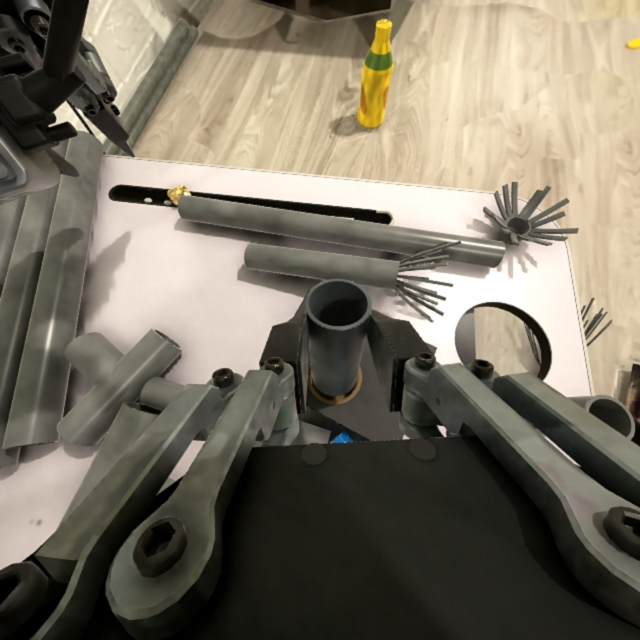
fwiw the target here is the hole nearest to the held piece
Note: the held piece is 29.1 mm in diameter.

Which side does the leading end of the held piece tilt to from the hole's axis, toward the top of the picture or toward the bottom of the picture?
Down
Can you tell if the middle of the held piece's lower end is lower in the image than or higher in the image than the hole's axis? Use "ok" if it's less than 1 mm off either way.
ok
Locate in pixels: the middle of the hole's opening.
(334, 375)
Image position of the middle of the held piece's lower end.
(334, 374)
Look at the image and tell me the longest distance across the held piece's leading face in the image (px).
45
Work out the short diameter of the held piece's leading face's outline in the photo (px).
41
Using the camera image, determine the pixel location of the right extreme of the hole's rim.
(358, 375)
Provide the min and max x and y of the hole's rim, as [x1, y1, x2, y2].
[310, 351, 358, 400]
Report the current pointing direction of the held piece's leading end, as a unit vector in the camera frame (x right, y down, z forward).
[0.02, 0.59, 0.81]
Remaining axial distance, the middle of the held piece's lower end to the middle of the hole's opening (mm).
Can't tell exactly from nearly end-on: about 0 to 11 mm. A look from the side would help.
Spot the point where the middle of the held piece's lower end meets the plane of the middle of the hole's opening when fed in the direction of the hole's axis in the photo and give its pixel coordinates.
(334, 376)
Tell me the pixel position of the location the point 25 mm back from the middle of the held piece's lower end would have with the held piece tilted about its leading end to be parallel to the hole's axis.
(335, 368)
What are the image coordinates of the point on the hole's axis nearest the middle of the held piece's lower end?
(334, 374)
